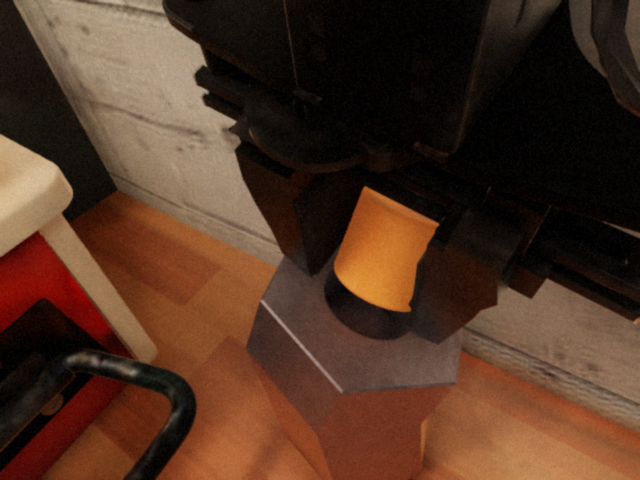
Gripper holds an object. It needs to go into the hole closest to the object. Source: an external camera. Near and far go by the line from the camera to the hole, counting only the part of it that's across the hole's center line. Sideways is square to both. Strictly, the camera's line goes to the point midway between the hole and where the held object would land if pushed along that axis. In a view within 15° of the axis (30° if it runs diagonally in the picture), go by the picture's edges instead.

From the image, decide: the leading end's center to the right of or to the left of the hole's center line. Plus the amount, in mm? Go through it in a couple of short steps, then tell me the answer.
Leading end at (379, 284), hole at (371, 298)
Gap along the axis ≈ 6.1 mm
Pushed straight in, it lands at (371, 297)
Its miss has a component of 0.2 px to the right
Scale that way ≈ 3.55 px/mm
Offset = 0.2 / 3.55 = 0.1 mm
Final answer: right, 0.1 mm

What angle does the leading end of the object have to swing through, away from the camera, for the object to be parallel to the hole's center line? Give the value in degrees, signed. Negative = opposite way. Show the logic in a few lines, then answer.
Leading end at (379, 284)
20 mm back along its center line: (406, 220)
If it were straight, that would be at (406, 233)
The difference has a component of 15.1 px further from the camera
At about 2.38 px/mm, that's 15.1 / 2.38 = 6.3 mm
Its back end leans asin(6.3 / 20) = 18° that way, so its leading end points nearer to the camera
Final answer: 18
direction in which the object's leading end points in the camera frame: [-0.31, 0.86, 0.40]
